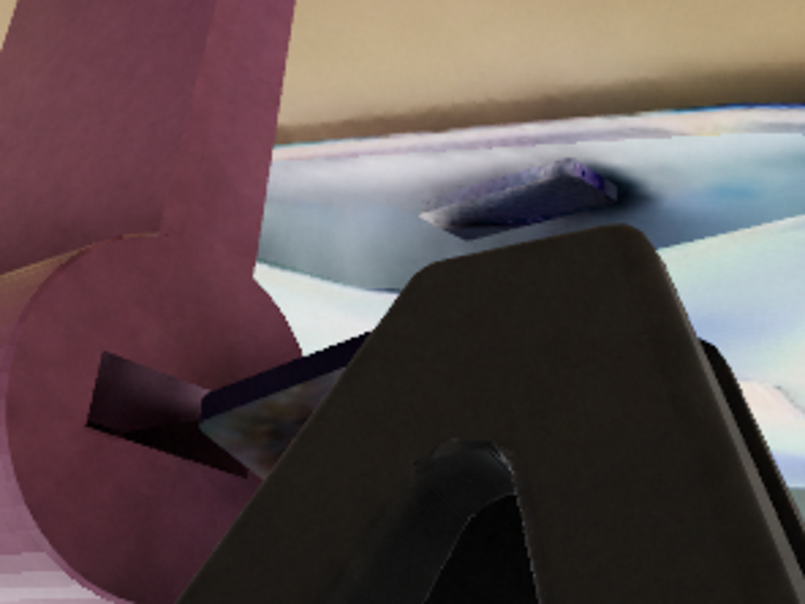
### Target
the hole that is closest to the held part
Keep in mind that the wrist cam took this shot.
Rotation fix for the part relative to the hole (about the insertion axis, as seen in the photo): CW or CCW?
CCW
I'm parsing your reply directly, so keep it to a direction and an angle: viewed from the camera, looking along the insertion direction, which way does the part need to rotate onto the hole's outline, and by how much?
counterclockwise 11.0°
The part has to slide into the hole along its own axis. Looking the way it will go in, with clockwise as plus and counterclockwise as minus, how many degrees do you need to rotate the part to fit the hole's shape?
-11.0°
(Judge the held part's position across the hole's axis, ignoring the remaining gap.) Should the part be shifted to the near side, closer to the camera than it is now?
Yes
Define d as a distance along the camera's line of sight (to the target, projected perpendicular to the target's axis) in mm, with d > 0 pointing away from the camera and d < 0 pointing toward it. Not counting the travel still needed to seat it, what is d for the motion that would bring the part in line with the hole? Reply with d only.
-2.5
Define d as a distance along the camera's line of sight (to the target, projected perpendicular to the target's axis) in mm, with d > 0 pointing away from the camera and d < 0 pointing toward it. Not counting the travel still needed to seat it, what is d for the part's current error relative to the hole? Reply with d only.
2.5
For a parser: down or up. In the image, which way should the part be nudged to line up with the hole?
up
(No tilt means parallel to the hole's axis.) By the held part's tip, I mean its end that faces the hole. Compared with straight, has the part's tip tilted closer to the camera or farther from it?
Closer to the camera.
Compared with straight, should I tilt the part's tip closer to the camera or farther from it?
Farther from the camera.
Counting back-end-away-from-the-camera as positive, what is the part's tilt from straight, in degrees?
18.8 degrees
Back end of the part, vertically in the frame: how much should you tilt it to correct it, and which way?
9.9°, down
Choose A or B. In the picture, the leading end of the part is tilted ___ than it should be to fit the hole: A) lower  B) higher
A
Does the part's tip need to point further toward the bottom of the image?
No
